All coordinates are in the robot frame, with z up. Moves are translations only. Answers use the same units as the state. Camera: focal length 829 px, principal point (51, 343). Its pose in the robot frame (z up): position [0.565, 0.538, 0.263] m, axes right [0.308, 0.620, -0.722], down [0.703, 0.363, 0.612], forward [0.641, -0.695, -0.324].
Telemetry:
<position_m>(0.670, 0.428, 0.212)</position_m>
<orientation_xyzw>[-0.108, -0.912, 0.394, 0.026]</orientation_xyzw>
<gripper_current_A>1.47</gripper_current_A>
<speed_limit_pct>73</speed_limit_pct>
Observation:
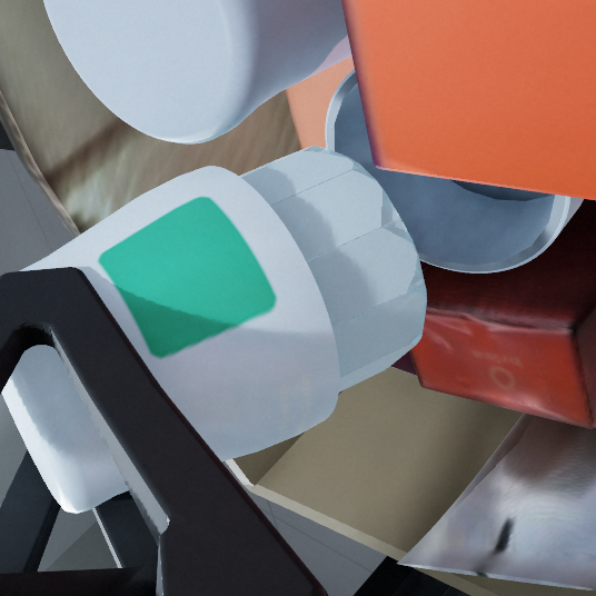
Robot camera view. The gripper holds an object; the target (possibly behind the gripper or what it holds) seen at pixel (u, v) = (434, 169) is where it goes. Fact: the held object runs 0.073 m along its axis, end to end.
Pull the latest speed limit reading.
73%
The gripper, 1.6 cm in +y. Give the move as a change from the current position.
(0.000, 0.016, 0.000)
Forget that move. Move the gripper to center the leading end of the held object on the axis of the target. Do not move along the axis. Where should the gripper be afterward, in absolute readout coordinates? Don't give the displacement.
(0.668, 0.430, 0.212)
